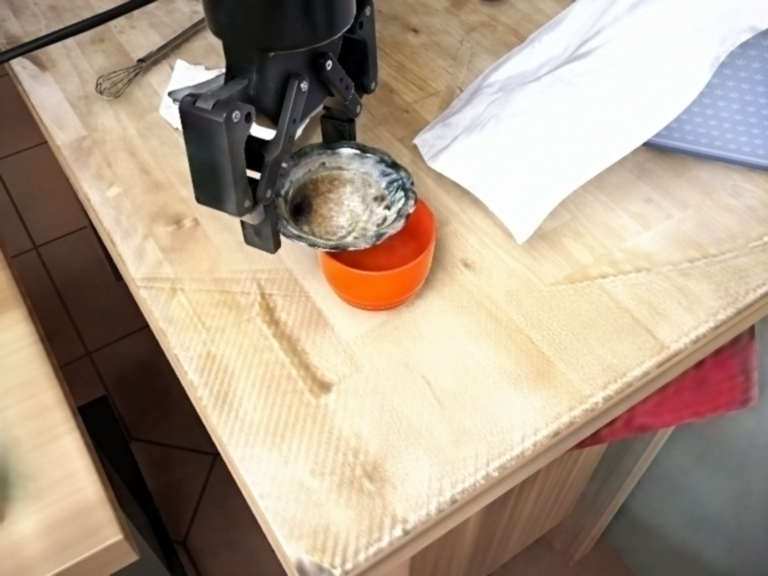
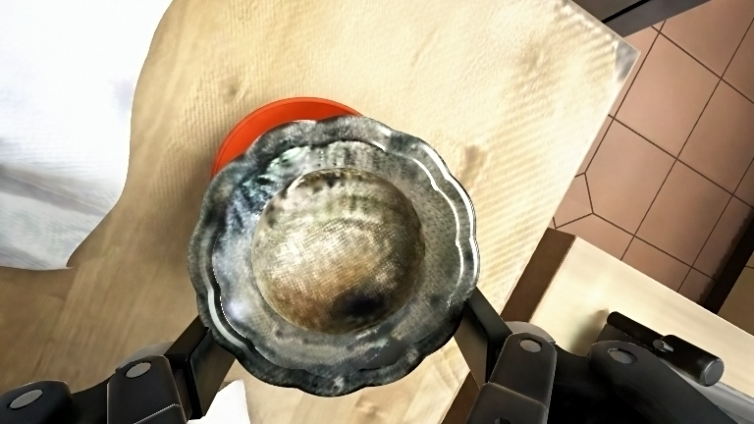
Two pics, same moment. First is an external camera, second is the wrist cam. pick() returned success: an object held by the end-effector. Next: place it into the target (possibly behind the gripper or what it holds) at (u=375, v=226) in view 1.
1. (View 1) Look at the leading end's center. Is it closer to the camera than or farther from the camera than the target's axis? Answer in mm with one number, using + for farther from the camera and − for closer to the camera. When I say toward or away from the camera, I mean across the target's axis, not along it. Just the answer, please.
0.9
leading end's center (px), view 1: (340, 225)
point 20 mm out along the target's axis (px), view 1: (375, 203)
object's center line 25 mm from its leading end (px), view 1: (340, 195)
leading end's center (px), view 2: (340, 241)
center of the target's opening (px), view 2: (311, 196)
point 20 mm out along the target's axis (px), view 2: (308, 203)
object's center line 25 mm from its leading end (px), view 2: (341, 260)
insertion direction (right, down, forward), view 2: [-0.16, -0.16, 0.98]
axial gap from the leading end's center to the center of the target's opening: 0.7 mm
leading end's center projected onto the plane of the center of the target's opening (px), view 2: (340, 241)
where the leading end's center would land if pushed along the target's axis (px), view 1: (340, 226)

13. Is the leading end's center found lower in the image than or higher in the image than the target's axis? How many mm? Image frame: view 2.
lower, 18.4 mm
